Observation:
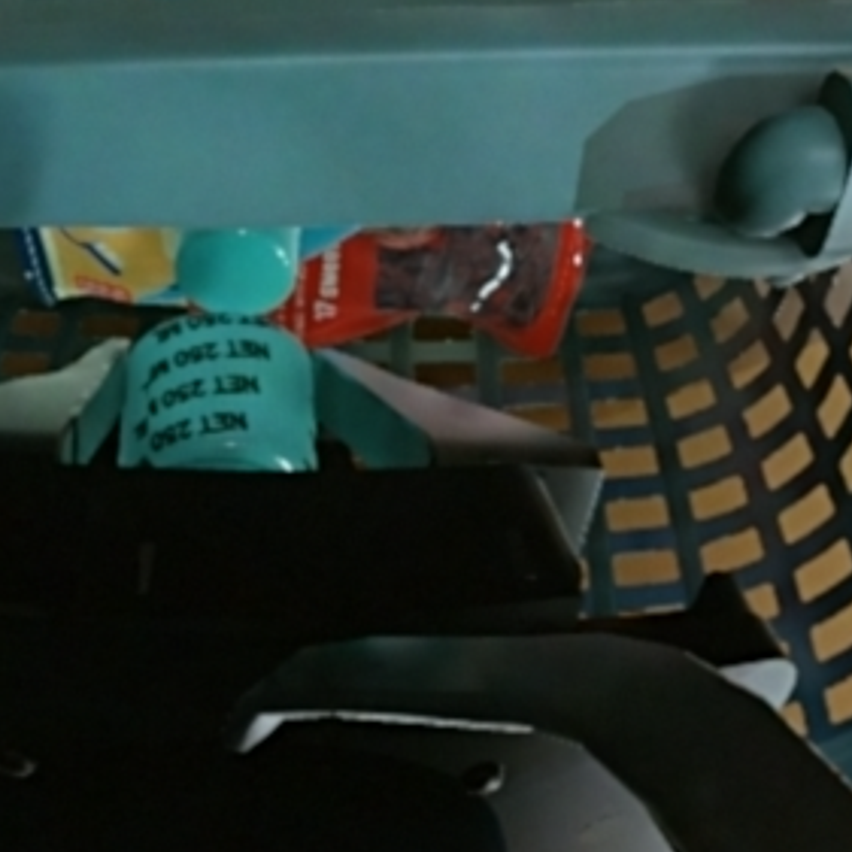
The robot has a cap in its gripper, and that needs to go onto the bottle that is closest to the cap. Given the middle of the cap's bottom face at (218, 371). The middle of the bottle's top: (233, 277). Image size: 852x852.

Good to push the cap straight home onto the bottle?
No. Tilt the cap's rear end 5.4° left, pivoting on its leading end. Then push it straight on.
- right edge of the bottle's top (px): (294, 283)
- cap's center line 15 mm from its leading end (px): (217, 438)
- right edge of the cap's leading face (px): (310, 374)
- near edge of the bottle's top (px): (239, 231)
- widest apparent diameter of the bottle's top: 122 px
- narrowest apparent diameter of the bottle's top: 87 px
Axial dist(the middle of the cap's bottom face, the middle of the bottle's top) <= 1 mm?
no
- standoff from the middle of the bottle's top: 24.1 mm
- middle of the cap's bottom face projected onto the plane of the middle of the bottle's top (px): (230, 277)
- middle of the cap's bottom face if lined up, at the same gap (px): (222, 370)
